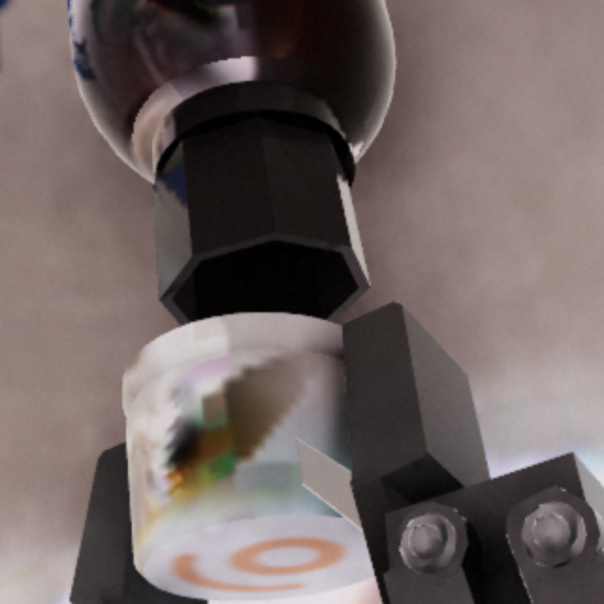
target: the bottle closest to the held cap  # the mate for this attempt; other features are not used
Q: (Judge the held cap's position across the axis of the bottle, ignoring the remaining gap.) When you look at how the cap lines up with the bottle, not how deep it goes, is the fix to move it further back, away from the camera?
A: No

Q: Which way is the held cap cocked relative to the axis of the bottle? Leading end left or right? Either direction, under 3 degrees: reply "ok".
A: ok

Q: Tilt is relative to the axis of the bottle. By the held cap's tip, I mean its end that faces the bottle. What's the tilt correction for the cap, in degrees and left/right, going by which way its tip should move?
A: 1.7° left

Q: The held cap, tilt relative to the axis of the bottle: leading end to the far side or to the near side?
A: far side

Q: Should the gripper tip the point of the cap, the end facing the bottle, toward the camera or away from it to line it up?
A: Toward the camera

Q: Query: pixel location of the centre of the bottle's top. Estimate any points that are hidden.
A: [265, 293]

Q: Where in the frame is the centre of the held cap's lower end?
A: [255, 381]

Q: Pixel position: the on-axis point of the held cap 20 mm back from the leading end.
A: [271, 552]

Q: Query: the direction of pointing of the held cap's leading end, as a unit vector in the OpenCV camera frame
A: [-0.09, -0.77, 0.63]

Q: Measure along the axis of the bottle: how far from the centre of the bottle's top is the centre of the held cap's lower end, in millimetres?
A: 10.5 mm

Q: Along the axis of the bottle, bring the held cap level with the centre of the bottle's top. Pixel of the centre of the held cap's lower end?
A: [246, 304]

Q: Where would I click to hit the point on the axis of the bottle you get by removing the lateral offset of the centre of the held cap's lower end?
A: [276, 371]
